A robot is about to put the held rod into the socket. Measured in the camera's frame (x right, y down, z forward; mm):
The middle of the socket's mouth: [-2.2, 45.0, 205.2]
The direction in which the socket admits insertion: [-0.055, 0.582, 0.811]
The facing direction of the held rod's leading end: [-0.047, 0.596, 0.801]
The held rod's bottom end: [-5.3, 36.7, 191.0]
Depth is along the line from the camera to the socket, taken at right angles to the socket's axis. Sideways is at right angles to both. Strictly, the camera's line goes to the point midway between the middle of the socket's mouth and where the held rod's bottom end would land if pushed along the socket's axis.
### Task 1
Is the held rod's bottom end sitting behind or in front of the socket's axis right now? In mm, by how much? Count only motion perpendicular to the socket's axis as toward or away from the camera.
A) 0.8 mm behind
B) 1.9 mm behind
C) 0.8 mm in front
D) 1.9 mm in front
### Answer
D

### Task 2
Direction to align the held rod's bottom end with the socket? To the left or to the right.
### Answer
Right

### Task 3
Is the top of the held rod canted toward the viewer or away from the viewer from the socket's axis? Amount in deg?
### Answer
1° away
